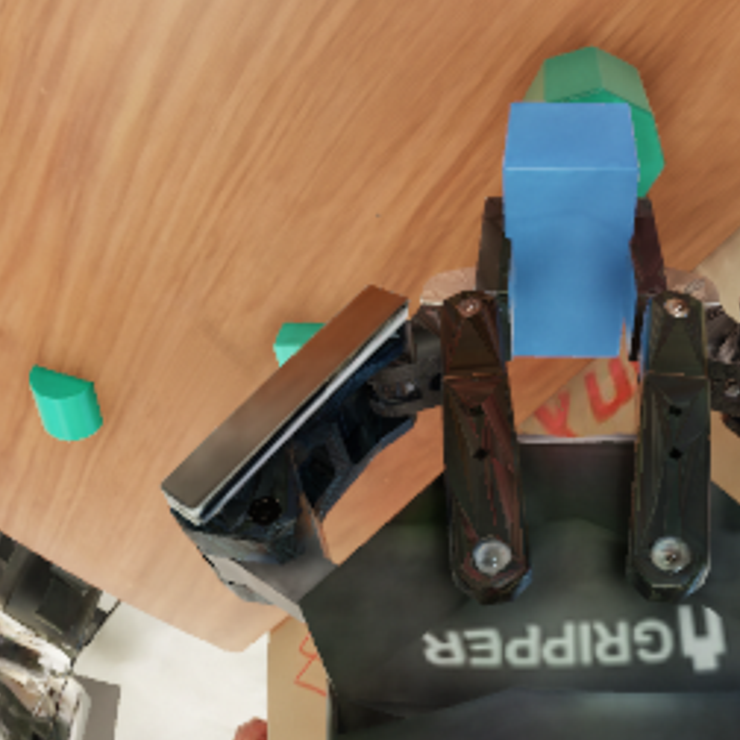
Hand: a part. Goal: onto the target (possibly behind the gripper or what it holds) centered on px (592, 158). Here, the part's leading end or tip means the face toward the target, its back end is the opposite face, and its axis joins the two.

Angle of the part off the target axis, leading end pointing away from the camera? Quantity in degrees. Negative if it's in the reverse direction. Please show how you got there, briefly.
If it were straight, the part would be seen about 28° from end-on
It's seen about 36° from end-on
Its back end leans 36 - 28 = 8° away from the camera, so its leading end points toward the camera
Final answer: -8

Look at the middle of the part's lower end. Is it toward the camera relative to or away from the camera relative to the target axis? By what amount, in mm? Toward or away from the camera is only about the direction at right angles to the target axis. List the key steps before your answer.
Leading end at [567, 199], target at [592, 158]
Gap along the axis ≈ 6.5 mm
Pushed straight on, it lands at [566, 188]
Its miss has a component of 27.6 px away from the camera
Scale that way ≈ 3.32 px/mm
Offset = 27.6 / 3.32 = 8.3 mm
Final answer: 8.3 mm away

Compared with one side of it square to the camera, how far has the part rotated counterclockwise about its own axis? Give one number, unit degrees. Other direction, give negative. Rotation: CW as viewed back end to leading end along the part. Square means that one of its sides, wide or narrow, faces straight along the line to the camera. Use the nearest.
-2

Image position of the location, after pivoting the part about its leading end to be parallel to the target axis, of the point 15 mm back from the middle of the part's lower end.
[568, 228]
